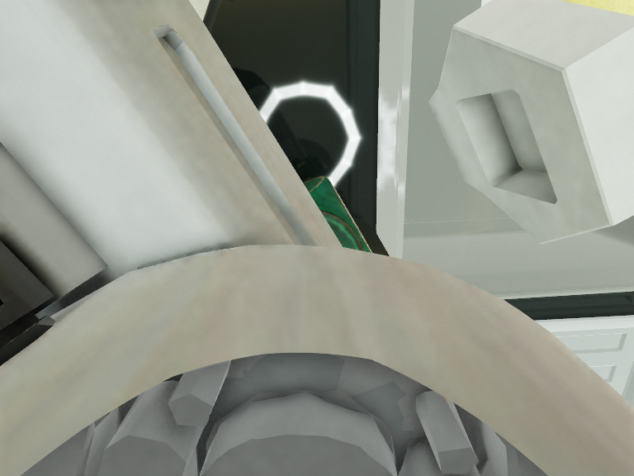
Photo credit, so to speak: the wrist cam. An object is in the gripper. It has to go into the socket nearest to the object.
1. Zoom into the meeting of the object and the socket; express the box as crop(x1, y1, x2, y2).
crop(220, 0, 610, 390)
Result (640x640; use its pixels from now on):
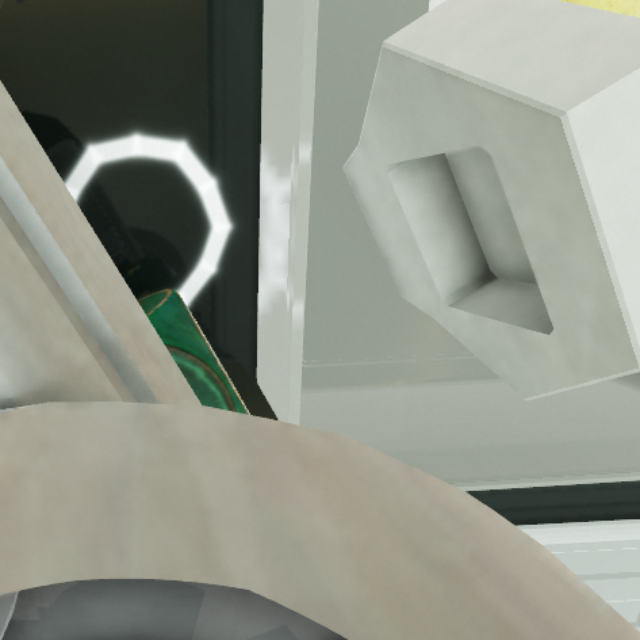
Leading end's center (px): [218, 359]
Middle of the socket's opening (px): [460, 241]
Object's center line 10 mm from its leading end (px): [189, 376]
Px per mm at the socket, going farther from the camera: 1.7
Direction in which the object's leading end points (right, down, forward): [0.85, -0.50, -0.13]
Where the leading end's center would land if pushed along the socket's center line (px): [458, 217]
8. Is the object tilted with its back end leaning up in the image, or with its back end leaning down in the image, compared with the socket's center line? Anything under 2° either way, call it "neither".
neither
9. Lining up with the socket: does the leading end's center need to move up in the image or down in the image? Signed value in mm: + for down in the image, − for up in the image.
6.3
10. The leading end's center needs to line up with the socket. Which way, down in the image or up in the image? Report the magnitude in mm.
Down, 6.3 mm
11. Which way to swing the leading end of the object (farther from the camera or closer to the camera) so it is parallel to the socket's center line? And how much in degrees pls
Farther, 0.4°
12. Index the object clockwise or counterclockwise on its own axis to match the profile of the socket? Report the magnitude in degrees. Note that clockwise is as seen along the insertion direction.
Clockwise, 0.6°
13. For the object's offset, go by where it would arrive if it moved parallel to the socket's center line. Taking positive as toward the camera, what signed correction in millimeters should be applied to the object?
-6.0 mm
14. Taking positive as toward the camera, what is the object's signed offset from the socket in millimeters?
+6.0 mm
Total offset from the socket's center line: 8.7 mm
